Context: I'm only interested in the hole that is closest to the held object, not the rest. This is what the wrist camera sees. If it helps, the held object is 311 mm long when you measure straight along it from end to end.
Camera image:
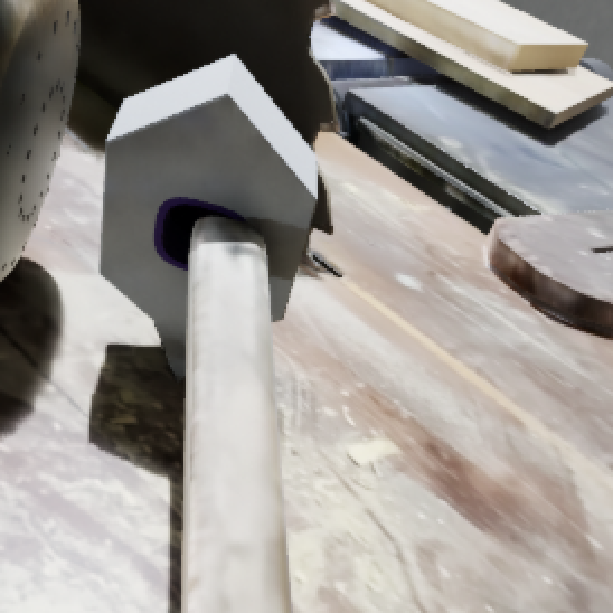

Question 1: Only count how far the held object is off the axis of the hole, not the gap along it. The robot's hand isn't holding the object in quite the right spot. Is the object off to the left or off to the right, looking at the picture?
It's off to the right.
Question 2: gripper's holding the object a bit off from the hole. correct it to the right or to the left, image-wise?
to the left
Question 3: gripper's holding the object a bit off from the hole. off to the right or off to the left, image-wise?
to the right
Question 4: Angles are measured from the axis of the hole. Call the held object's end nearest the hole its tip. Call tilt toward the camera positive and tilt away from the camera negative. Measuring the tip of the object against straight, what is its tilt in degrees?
+6.7°
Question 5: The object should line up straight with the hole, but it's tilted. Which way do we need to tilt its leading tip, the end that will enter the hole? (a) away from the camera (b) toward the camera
a
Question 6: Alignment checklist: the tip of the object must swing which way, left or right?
right
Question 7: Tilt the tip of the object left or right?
Right
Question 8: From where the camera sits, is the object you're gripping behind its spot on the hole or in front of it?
In front
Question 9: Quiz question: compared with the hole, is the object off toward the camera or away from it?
Toward it
